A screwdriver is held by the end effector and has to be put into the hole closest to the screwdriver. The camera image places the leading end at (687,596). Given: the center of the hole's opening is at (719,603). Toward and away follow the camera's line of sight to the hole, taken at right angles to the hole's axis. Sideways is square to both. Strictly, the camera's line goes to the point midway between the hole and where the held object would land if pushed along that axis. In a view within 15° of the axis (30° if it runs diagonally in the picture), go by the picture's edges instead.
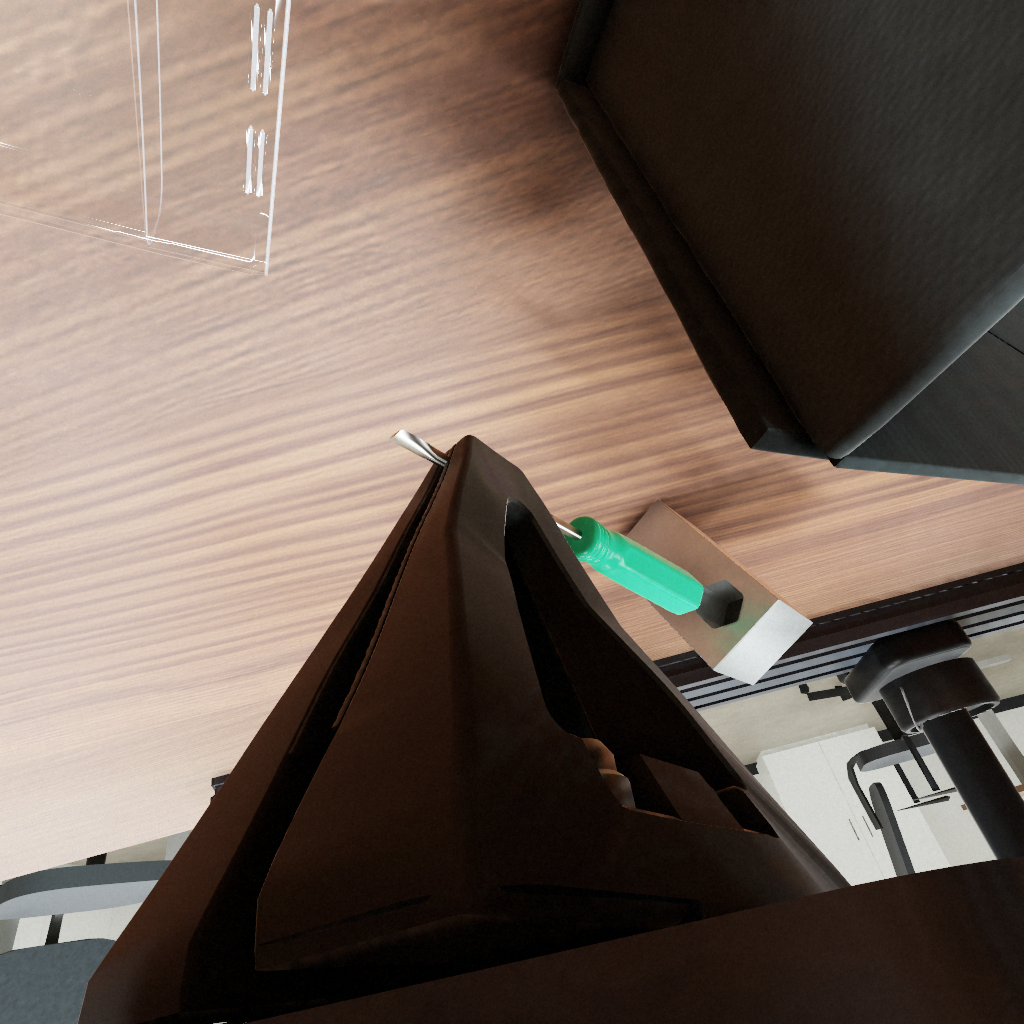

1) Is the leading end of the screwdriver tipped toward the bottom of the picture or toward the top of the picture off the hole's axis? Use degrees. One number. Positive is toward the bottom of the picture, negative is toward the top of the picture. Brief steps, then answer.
Leading end at (687,596)
50 mm back along its center line: (582,537)
If it were straight, that would be at (581,539)
The difference has a component of 2.0 px toward the top of the picture
At about 4.7 px/mm, that's 2.0 / 4.7 = 0.4 mm
Its tail end leans asin(0.4 / 50) = 0° that way
=> 0

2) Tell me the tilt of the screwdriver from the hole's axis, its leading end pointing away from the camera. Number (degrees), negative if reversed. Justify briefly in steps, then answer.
If it were straight, the screwdriver would be seen about 29° from end-on
It's seen about 29° from end-on
Its tail end leans 29 - 29 = 0°
=> 0

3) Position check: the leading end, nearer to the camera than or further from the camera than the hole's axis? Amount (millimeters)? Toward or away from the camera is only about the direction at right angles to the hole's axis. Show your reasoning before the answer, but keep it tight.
Leading end at (687,596), hole at (719,603)
Gap along the axis ≈ 14.4 mm
Pushed straight in, it lands at (710,608)
Its miss has a component of 5.8 px further from the camera
Scale that way ≈ 3.35 px/mm
Offset = 5.8 / 3.35 = 1.7 mm
=> further, 1.7 mm

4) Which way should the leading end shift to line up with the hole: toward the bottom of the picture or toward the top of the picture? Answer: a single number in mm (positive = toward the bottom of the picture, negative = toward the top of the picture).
-2.3

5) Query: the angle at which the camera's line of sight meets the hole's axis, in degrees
26 deg

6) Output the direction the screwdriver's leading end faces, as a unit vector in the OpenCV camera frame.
[0.65, 0.35, 0.68]
